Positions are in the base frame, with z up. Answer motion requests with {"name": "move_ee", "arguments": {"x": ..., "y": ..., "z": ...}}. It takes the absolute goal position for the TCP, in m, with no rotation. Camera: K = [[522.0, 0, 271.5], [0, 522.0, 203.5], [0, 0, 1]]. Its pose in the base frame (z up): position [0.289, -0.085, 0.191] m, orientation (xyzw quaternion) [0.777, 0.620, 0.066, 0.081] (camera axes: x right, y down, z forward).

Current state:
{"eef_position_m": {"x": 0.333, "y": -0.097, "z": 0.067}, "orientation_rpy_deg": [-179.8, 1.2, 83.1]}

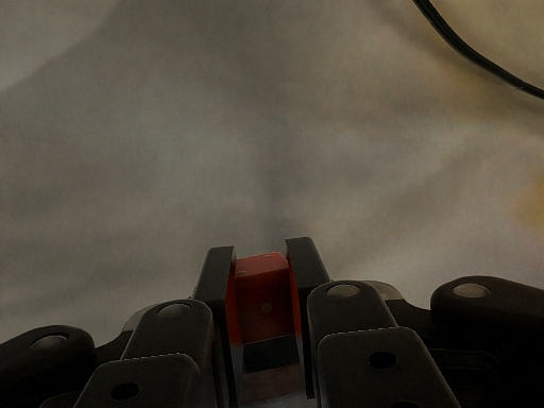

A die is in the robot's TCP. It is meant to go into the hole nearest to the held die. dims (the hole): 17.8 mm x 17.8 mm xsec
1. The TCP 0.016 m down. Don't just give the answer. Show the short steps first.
Now at {"x": 0.333, "y": -0.097, "z": 0.067}
Move by {"x": 0.000, "y": 0.000, "z": -0.016}
x: 0.333 + 0.000 = 0.333
y: -0.097 + 0.000 = -0.097
z: 0.067 - 0.016 = 0.051
=> {"name": "move_ee", "arguments": {"x": 0.333, "y": -0.097, "z": 0.051}}

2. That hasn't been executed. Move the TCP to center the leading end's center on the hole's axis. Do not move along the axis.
{"name": "move_ee", "arguments": {"x": 0.333, "y": -0.097, "z": 0.067}}

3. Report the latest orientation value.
[-179.8, 1.2, 83.1]
